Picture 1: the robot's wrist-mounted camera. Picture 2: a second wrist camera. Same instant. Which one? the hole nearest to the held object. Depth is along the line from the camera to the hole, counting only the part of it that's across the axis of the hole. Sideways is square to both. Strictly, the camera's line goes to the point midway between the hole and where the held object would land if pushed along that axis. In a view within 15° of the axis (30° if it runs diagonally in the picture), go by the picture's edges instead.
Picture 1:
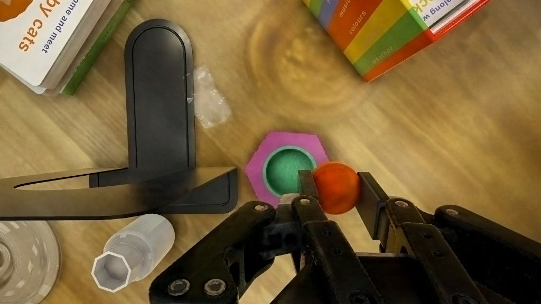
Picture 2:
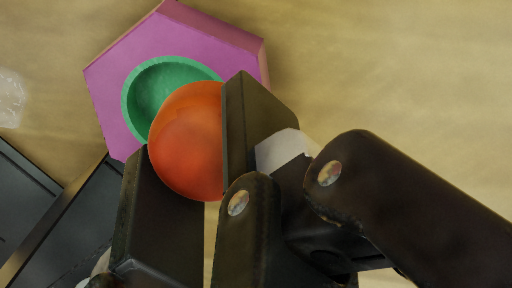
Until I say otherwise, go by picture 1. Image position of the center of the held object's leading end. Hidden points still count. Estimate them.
x=331, y=185
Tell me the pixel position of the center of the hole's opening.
x=290, y=173
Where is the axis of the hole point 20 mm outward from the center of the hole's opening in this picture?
x=291, y=177
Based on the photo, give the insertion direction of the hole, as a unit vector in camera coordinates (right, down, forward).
[0.03, -0.06, 1.00]
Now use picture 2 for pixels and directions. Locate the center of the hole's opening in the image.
x=178, y=111
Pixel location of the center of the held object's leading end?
x=212, y=131
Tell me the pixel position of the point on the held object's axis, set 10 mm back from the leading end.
x=206, y=150
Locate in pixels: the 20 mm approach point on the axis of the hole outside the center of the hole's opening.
x=161, y=142
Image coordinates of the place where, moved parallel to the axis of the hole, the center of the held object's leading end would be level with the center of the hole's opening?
x=234, y=76
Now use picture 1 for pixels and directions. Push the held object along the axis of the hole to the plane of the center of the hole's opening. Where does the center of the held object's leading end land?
x=322, y=177
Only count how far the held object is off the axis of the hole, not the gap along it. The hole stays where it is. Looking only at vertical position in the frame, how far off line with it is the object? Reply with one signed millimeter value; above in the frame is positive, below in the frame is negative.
-3.1 mm
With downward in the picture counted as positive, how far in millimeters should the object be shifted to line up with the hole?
-3.1 mm
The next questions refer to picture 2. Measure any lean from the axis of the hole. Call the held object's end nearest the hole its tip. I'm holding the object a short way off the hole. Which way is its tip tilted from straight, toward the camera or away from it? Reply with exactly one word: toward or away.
away
